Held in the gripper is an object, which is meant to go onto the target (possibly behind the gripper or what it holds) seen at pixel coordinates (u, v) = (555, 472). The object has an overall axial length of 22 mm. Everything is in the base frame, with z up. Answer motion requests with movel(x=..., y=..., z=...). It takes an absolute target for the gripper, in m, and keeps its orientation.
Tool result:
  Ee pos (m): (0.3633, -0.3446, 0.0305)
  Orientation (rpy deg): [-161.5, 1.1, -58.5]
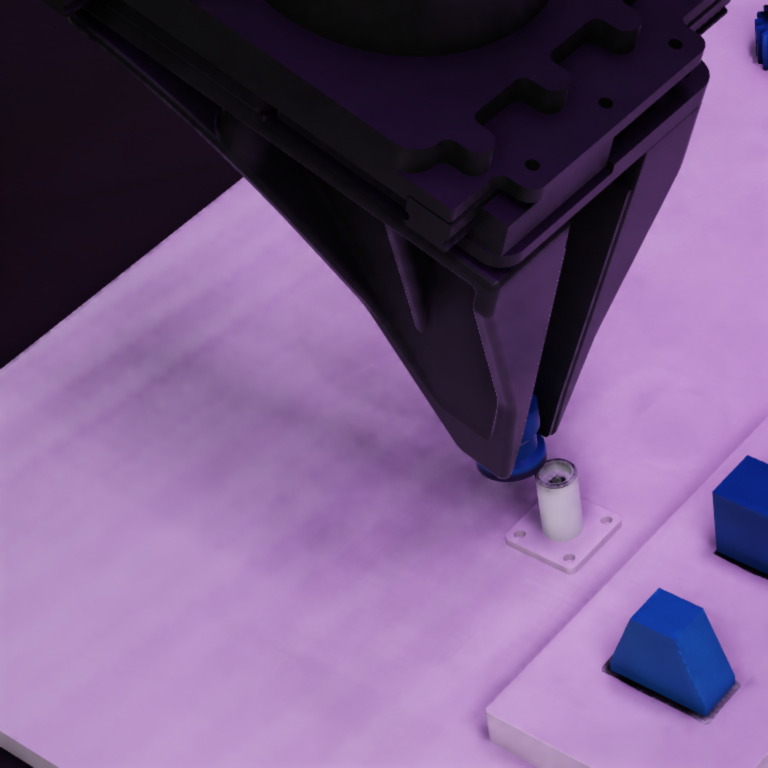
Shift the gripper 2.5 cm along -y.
movel(x=0.3633, y=-0.3696, z=0.0305)

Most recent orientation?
[-161.5, 1.1, -58.5]
